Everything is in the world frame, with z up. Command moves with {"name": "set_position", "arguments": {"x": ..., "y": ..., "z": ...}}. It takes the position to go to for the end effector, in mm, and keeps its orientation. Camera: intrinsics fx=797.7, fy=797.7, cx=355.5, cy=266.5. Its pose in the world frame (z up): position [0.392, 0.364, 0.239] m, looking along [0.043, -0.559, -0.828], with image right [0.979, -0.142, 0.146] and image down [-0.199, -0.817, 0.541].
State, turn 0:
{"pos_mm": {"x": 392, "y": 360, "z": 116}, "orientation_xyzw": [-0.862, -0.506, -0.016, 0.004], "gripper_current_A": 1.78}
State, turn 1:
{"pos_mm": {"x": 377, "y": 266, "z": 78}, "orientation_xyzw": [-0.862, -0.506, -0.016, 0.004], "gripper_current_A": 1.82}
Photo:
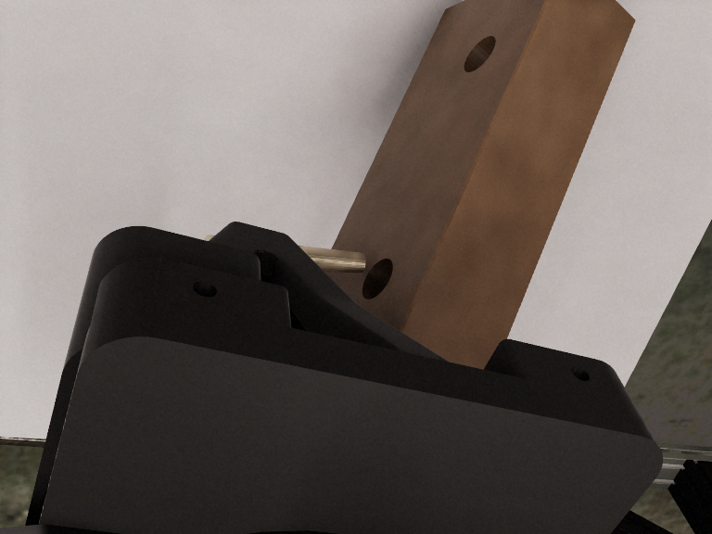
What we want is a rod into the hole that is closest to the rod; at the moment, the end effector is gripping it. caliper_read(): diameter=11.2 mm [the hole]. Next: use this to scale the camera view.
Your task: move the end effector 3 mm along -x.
{"name": "set_position", "arguments": {"x": 374, "y": 266, "z": 78}}
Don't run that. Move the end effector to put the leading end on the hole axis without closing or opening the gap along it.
{"name": "set_position", "arguments": {"x": 378, "y": 267, "z": 86}}
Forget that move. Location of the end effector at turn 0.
{"x": 392, "y": 360, "z": 116}
